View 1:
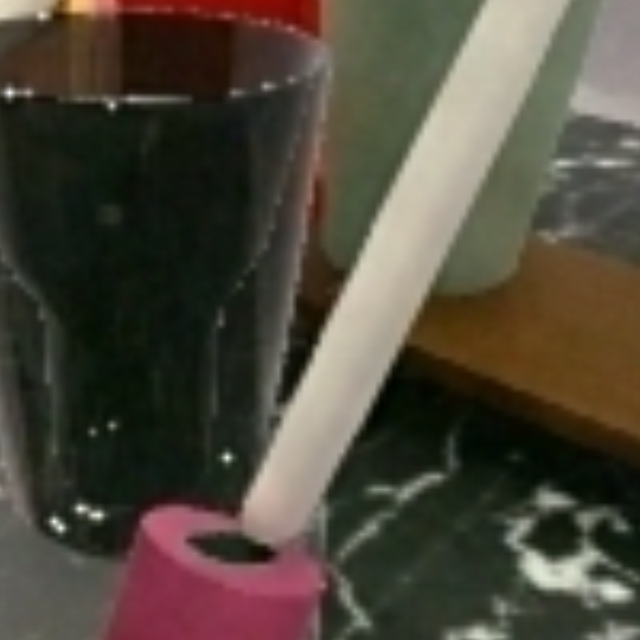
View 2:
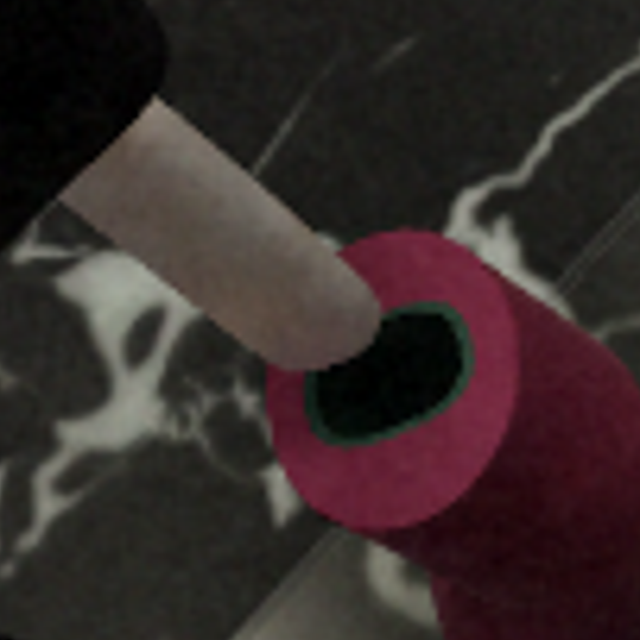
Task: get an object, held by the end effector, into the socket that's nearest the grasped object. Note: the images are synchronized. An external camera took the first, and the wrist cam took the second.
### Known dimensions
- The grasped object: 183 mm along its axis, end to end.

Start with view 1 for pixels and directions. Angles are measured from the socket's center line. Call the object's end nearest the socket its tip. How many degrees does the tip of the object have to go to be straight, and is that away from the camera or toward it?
4.8°, toward the camera
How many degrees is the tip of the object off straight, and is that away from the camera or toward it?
4.8°, away from the camera
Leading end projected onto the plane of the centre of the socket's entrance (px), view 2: (358, 355)
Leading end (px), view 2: (346, 348)
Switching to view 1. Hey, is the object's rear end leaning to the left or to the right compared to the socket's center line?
Right
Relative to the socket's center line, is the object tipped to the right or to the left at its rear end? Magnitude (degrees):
Right, 6.8 deg
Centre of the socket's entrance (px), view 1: (233, 547)
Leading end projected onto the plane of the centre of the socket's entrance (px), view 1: (258, 555)
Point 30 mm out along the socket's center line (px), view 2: (219, 273)
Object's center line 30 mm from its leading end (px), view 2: (173, 202)
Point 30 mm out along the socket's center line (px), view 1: (295, 359)
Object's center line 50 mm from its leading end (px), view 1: (412, 234)
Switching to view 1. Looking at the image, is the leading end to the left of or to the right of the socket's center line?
Right
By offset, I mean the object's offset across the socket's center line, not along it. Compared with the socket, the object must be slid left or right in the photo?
Left
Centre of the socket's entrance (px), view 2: (386, 373)
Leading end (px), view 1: (262, 541)
